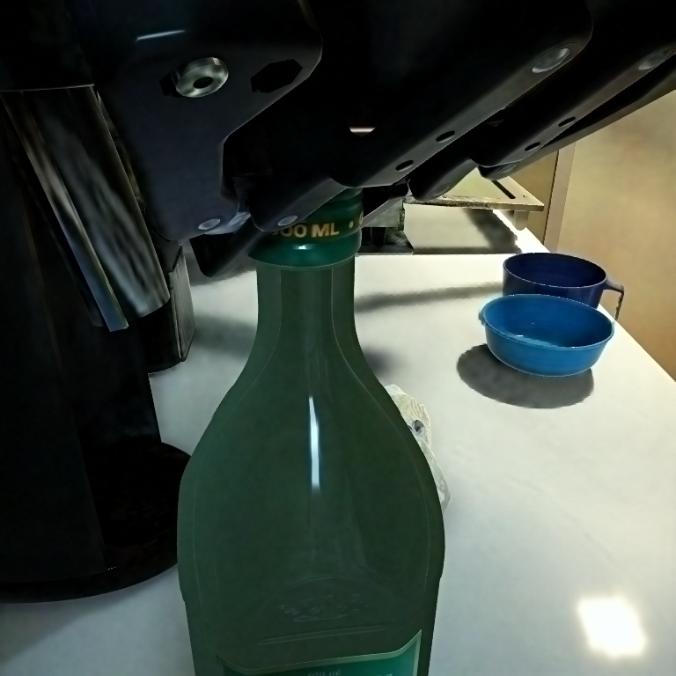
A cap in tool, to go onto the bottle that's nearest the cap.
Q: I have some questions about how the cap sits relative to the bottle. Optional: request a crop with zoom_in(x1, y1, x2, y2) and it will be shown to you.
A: zoom_in(180, 120, 410, 350)
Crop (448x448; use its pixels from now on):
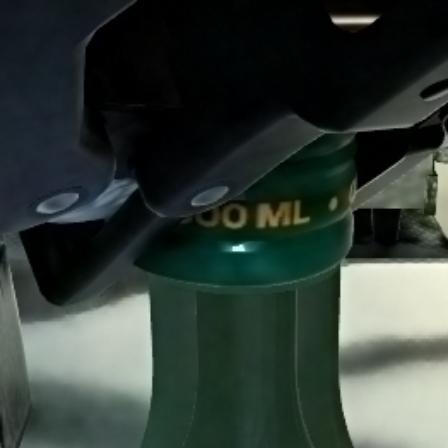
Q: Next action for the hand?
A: Swing the cap's back end 2° left, pivoting on its lower end. Shift the cap 2 mm right and 2 mm away from the camera. Then slide it straight on.
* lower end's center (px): [230, 244]
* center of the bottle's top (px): [244, 260]
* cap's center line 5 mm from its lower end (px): [231, 207]
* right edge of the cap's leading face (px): [350, 248]
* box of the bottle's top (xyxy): [147, 230, 341, 294]
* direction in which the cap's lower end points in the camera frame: [-0.05, 0.88, 0.48]
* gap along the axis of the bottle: 3 mm
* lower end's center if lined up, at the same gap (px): [244, 239]
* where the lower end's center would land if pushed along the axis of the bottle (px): [230, 265]
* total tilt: 3°
